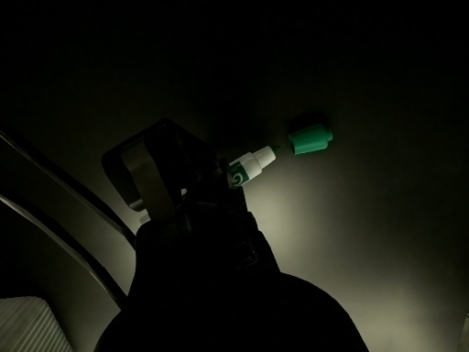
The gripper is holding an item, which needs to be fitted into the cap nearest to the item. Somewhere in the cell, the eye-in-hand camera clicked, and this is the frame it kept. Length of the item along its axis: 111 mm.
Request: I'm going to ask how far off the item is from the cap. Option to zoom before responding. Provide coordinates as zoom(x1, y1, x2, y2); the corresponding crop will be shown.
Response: zoom(220, 100, 320, 200)
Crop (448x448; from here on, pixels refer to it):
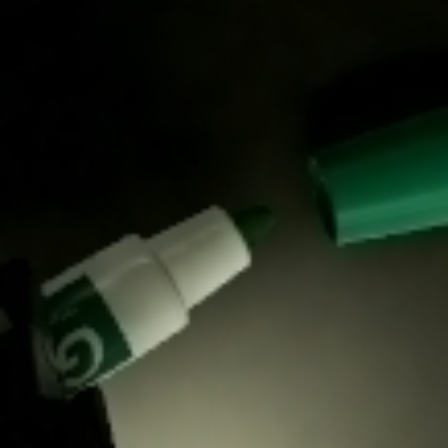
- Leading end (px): [269, 212]
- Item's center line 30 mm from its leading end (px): [112, 308]
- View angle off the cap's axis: 81.3 deg
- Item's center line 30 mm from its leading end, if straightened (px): [90, 260]
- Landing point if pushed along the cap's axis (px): [324, 197]
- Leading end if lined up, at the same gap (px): [267, 213]

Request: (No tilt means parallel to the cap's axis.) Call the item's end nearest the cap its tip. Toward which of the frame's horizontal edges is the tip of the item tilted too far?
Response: Toward the top edge

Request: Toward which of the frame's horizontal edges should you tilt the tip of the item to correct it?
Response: Toward the bottom edge

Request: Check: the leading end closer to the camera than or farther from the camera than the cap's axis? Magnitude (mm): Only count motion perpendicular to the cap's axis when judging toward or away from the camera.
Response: Unclear from this view: probably between 11.0 mm closer and 7.0 mm farther. I'd look again from closer, or from another side.
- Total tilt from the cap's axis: 18.8 deg
